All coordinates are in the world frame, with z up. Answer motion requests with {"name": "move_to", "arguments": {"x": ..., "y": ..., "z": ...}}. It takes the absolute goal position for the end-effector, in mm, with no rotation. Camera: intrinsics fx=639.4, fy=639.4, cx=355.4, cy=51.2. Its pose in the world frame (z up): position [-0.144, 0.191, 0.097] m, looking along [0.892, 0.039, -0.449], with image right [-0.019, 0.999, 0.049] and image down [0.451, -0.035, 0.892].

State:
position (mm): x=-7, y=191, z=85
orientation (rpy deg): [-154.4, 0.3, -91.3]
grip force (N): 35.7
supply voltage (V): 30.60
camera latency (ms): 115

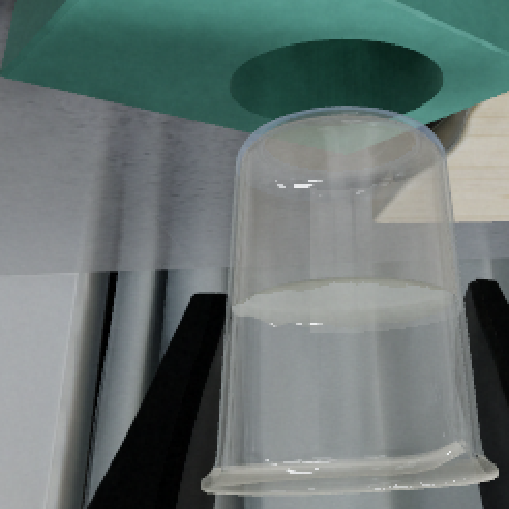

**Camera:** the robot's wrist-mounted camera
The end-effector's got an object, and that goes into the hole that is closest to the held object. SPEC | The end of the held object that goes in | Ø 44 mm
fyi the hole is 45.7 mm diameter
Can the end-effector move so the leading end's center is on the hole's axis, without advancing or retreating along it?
{"name": "move_to", "arguments": {"x": -12, "y": 191, "z": 85}}
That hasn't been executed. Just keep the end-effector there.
{"name": "move_to", "arguments": {"x": -7, "y": 191, "z": 85}}
